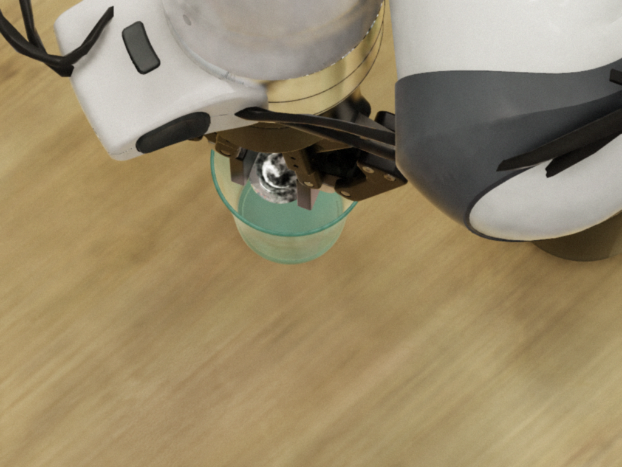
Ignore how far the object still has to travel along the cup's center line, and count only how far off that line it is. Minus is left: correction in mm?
5 mm

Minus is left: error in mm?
-5 mm

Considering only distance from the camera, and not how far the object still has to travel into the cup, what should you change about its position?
Move it farther from the camera

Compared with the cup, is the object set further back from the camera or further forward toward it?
Further forward
